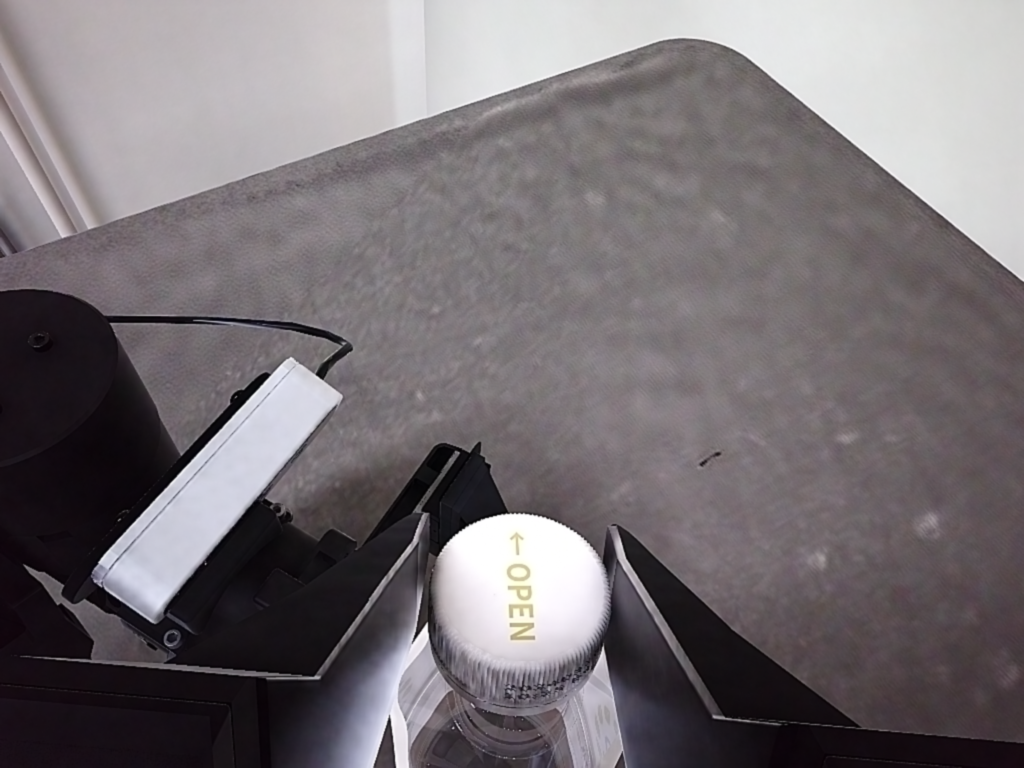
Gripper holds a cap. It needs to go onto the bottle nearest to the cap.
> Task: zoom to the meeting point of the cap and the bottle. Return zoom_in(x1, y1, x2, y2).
zoom_in(310, 398, 680, 768)
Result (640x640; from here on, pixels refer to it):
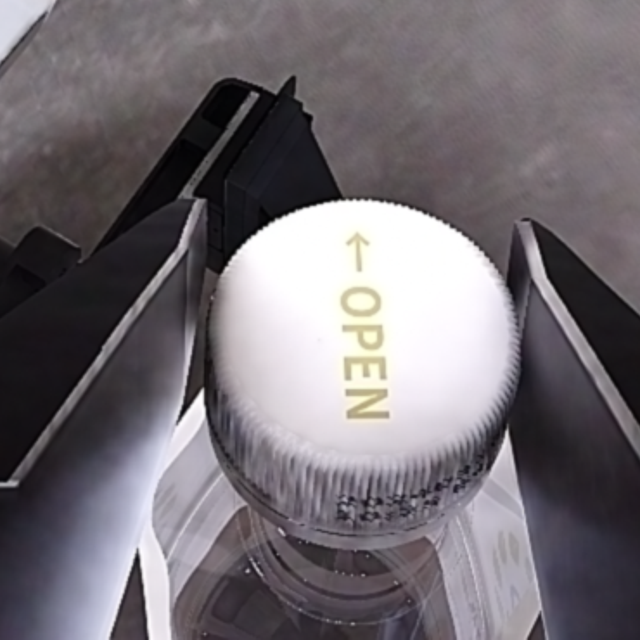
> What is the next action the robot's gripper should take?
Swing the cap's top 14° toward the bottom of the picture, pivoting on its lower end. Shift the cap 2.5 mm to the right and 1.5 mm toward the top of the picture. Then guide it straight on.
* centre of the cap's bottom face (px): (354, 404)
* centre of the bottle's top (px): (360, 467)
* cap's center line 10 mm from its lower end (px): (362, 350)
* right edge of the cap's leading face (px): (501, 408)
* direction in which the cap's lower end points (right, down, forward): [-0.07, 0.74, 0.67]
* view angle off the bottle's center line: 14°
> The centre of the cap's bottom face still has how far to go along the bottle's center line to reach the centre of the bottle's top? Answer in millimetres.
Can't tell exactly when looking along the axis: roughly 28 to 46 mm. A side view would settle it.
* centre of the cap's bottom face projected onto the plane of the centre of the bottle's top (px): (340, 480)
